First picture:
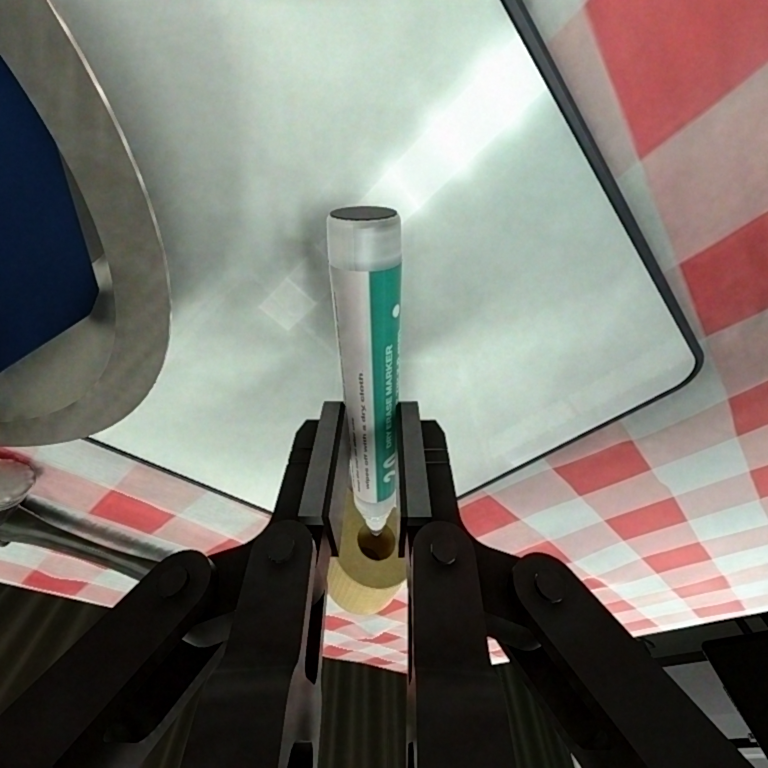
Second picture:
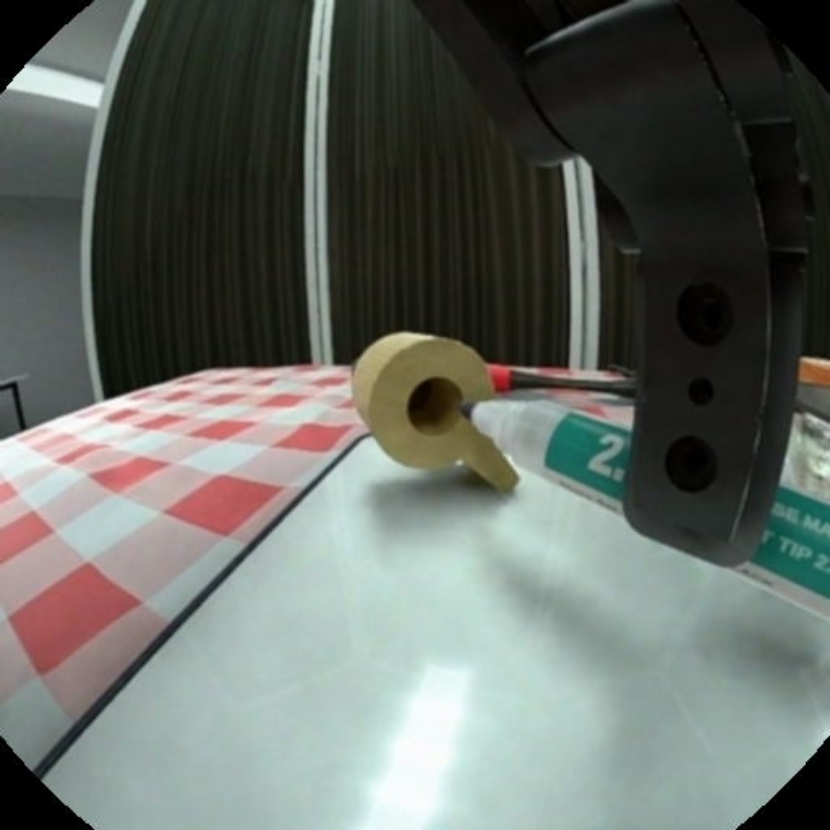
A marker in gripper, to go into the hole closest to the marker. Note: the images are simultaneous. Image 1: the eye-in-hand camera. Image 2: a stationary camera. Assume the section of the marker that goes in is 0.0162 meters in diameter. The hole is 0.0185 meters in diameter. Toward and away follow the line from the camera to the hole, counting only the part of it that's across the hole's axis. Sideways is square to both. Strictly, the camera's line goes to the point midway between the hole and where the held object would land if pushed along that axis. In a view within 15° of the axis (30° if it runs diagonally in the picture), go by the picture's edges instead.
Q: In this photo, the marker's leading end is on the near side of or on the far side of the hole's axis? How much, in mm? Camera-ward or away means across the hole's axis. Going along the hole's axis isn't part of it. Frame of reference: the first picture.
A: near side, 3.4 mm

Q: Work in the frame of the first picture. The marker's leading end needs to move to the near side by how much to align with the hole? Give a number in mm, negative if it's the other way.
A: -3.4

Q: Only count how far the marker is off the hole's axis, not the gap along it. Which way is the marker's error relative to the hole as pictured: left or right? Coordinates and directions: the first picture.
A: Left

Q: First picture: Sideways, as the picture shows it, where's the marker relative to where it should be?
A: Too far left

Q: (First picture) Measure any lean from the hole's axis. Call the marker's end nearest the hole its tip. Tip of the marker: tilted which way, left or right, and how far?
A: 14° to the right
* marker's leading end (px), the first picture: [376, 533]
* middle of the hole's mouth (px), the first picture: [376, 540]
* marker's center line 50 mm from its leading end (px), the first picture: [373, 458]
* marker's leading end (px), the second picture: [459, 406]
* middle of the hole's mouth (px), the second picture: [436, 406]
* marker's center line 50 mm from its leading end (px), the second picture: [626, 472]
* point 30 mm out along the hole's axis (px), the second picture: [484, 437]
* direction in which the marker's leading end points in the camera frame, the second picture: [-0.53, -0.26, 0.81]
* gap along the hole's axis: 11.2 mm
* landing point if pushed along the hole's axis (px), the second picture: [443, 397]
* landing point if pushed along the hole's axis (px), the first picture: [371, 545]
